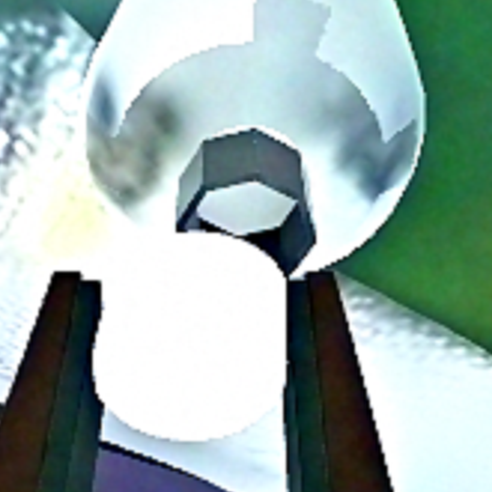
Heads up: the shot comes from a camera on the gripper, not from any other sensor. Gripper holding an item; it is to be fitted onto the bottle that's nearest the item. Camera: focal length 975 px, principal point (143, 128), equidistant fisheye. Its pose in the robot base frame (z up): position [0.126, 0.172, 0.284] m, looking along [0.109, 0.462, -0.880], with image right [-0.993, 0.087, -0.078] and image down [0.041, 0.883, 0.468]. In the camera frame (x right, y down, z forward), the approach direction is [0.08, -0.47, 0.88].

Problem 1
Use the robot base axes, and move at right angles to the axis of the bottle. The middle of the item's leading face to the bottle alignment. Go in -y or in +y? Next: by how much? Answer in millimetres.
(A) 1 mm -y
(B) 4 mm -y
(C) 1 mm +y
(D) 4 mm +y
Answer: B
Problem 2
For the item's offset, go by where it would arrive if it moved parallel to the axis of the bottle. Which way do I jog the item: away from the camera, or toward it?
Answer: toward
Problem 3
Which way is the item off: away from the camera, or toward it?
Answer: away
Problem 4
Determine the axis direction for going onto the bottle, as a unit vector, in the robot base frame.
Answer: [0.00, 0.00, -1.00]
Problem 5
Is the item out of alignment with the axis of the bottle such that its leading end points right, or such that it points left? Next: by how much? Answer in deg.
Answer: 0°
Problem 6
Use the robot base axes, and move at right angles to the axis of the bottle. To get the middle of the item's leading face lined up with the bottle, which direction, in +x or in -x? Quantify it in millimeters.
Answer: -x, 8 mm
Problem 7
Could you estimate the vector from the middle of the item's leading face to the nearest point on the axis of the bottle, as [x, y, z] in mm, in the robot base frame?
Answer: [-7.8, -3.6, 0.0]
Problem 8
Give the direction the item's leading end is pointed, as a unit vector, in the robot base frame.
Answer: [-0.01, -0.11, -0.99]
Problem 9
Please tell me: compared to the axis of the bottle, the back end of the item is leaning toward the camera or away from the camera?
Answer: away
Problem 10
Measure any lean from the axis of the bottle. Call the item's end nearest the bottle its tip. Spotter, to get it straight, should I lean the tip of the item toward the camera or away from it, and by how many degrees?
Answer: Away from the camera, 7°
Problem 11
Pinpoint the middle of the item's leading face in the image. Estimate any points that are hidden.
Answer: (198, 299)
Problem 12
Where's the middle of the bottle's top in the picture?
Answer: (247, 233)
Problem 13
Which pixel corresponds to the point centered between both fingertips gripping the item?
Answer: (193, 333)
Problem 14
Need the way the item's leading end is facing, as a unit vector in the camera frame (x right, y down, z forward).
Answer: [0.07, -0.57, 0.82]
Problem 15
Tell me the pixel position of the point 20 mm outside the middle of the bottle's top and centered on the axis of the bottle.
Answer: (248, 310)
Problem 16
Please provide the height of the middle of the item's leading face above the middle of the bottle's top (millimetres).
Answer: 12 mm
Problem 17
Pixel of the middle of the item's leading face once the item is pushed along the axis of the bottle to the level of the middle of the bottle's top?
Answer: (200, 253)
